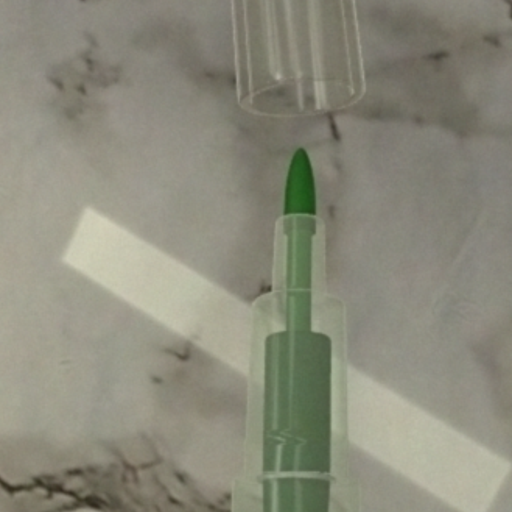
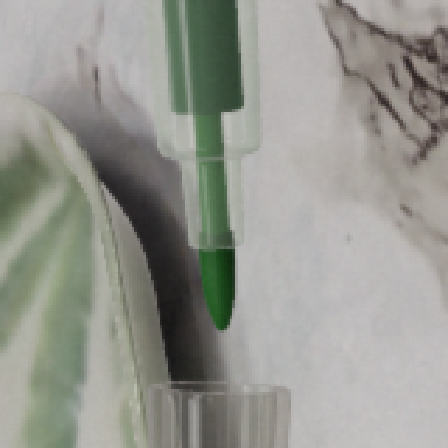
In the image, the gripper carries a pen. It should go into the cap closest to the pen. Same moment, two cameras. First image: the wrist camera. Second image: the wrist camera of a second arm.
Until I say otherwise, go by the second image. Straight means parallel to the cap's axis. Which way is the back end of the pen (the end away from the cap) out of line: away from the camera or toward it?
Toward it
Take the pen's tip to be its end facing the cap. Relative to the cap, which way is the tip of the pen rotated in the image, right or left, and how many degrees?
Right, 5 degrees
